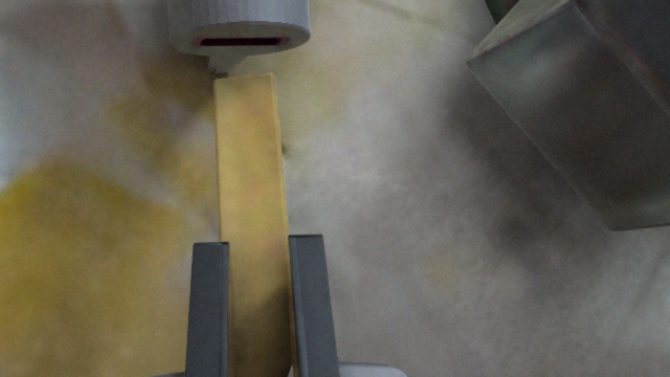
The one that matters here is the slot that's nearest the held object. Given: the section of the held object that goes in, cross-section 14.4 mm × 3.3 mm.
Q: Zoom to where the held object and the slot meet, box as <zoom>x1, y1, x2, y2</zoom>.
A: <zoom>70, 0, 420, 350</zoom>
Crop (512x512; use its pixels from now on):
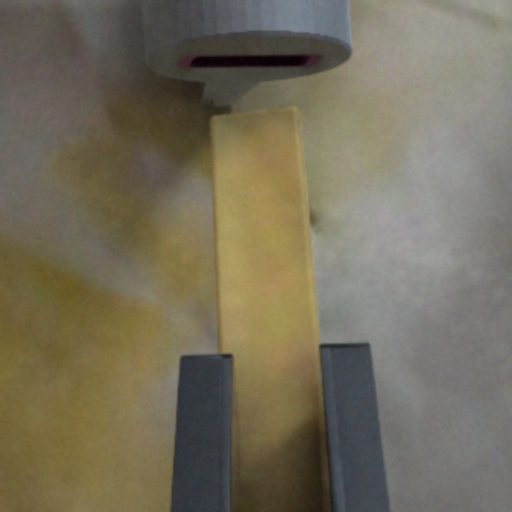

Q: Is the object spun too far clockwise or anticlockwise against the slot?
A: anticlockwise

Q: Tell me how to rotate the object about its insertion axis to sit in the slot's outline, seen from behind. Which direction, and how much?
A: Clockwise, 17 degrees

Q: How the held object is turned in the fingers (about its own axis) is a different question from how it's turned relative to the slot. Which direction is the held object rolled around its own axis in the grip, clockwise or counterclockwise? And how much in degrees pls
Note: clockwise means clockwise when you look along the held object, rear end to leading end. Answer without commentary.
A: Counterclockwise, 6 degrees

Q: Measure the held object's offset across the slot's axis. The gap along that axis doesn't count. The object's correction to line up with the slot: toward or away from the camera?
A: Away

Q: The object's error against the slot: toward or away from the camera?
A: Toward

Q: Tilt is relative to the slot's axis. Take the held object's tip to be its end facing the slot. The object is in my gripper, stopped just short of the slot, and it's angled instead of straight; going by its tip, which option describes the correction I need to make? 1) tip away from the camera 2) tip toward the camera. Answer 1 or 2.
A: 2

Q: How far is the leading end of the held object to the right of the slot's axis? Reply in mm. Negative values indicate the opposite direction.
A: 0.1

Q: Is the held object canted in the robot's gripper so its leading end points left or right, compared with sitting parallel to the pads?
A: Left

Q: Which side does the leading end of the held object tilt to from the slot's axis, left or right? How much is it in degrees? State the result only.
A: 0 degrees

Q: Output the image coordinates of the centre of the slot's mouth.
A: (250, 61)

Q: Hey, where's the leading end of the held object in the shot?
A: (254, 112)

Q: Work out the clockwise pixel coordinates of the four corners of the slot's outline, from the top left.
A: (194, 56), (313, 55), (303, 65), (188, 67)

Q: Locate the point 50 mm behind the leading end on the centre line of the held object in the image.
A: (276, 446)

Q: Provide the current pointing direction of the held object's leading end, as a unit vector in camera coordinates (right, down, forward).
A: [-0.09, -0.95, 0.29]

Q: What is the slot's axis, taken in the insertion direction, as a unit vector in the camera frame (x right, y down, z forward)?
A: [-0.08, -1.00, 0.04]

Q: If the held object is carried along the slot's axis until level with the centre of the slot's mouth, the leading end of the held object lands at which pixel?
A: (250, 56)

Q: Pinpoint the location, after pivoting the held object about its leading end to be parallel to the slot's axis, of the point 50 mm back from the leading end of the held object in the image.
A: (278, 448)
